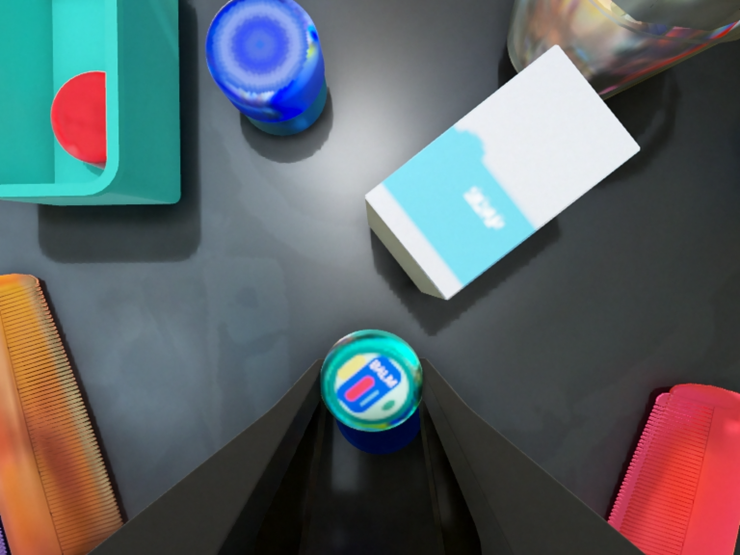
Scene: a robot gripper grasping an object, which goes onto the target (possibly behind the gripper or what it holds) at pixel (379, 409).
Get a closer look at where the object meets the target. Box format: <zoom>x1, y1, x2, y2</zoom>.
<zoom>270, 230, 590, 550</zoom>
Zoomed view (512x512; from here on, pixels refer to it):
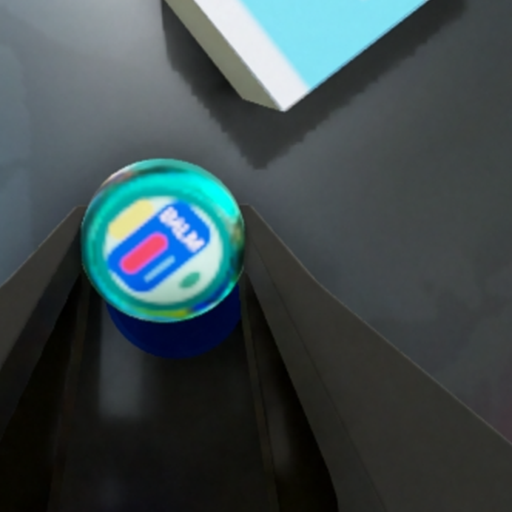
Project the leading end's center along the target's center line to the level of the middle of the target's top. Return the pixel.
[163, 224]
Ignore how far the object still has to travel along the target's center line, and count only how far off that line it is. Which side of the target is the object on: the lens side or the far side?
the lens side
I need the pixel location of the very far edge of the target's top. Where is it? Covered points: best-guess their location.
[175, 359]
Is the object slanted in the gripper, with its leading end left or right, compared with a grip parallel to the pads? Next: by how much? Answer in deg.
0°
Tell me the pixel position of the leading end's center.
[163, 234]
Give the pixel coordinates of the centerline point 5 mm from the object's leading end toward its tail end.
[162, 247]
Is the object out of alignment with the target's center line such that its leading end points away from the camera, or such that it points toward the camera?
Toward
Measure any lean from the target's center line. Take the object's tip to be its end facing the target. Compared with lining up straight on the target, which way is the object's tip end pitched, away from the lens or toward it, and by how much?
Toward the lens, 11°
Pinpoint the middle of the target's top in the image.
[175, 287]
